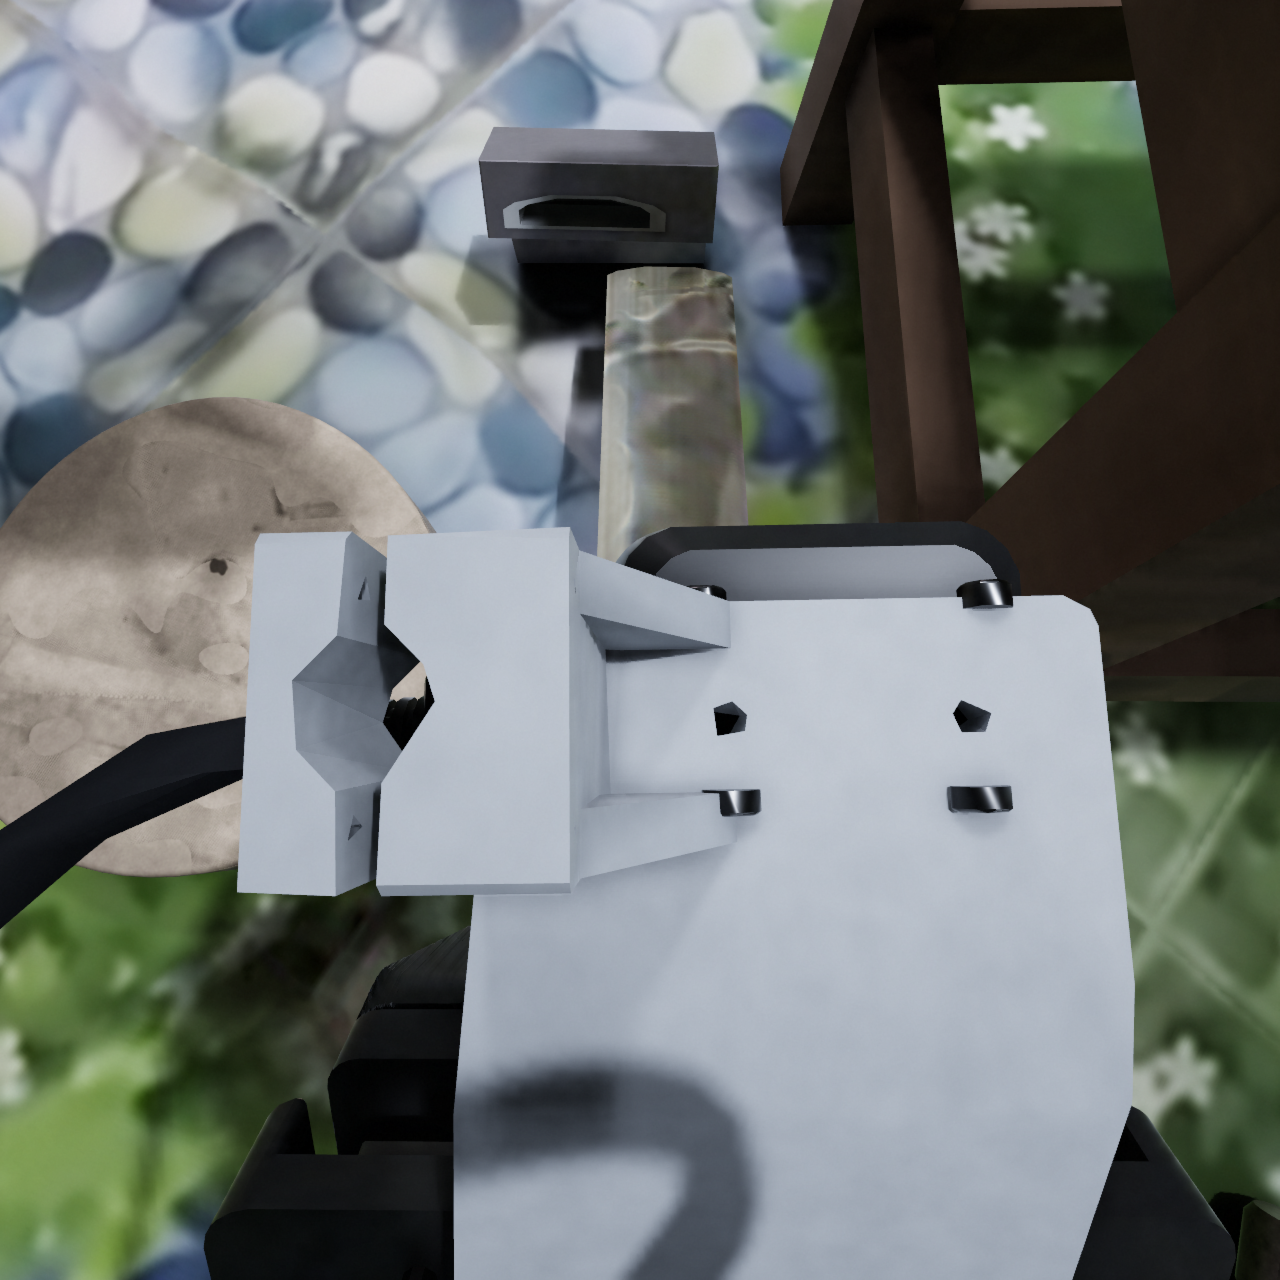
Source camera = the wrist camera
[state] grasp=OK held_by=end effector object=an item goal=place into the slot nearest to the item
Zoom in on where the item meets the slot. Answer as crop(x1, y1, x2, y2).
crop(450, 50, 970, 570)
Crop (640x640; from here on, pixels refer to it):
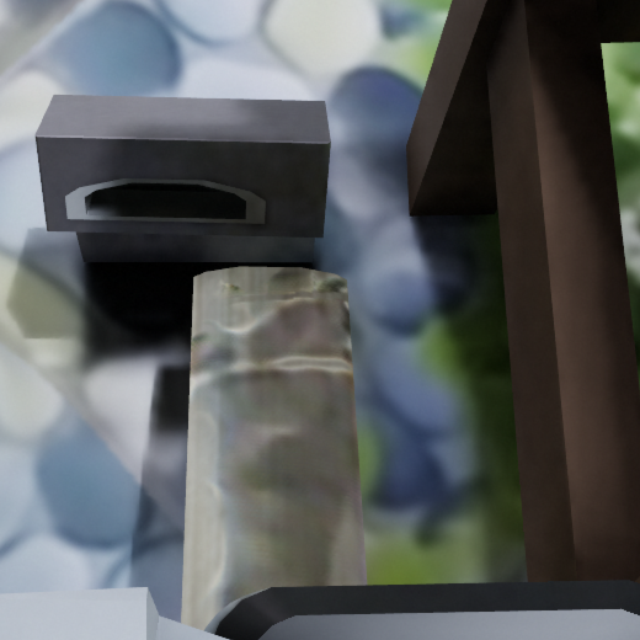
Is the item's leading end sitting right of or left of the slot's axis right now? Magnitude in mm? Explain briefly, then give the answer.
Leading end at (270, 279), slot at (165, 200)
Gap along the axis ≈ 5.7 mm
Pushed straight in, it lands at (270, 271)
Its miss has a component of 109.5 px right
Scale that way ≈ 3.35 px/mm
Offset = 109.5 / 3.35 = 32.7 mm
Answer: Right, 32.7 mm
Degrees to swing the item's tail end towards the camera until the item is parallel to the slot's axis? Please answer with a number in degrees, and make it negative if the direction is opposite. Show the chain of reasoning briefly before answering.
If it were straight, the item would be seen about 23° from end-on
It's seen about 37° from end-on
Its tail end leans 37 - 23 = 14° away from the camera, so its leading end points towards the camera
Answer: +14
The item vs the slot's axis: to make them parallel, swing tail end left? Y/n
Yes
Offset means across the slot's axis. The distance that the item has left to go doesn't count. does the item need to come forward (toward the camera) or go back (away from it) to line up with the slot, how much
forward, 17.3 mm
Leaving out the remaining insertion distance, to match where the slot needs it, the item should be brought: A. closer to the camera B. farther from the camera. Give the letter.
A
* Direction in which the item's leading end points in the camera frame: [0.01, -0.88, 0.48]
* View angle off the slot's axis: 20°
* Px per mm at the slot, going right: 3.4
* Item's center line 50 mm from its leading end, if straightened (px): (271, 360)
